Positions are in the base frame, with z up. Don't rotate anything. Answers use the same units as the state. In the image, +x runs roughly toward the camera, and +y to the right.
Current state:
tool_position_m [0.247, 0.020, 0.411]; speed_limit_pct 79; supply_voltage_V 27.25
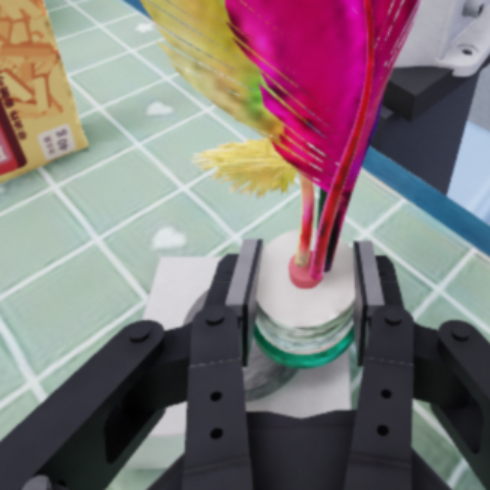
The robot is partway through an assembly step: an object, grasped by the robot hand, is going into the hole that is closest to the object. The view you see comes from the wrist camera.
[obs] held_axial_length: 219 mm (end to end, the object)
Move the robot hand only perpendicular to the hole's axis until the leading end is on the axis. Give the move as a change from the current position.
[-0.001, -0.023, 0.000]
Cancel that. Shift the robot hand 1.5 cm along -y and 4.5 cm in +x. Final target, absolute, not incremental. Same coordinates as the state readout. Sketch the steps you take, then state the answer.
Now at [0.247, 0.020, 0.411]
Move by [0.045, -0.015, 0.000]
x: 0.247 + 0.045 = 0.292
y: 0.020 - 0.015 = 0.005
z: 0.411 + 0.000 = 0.411
Answer: [0.292, 0.005, 0.411]
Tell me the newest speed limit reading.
79%
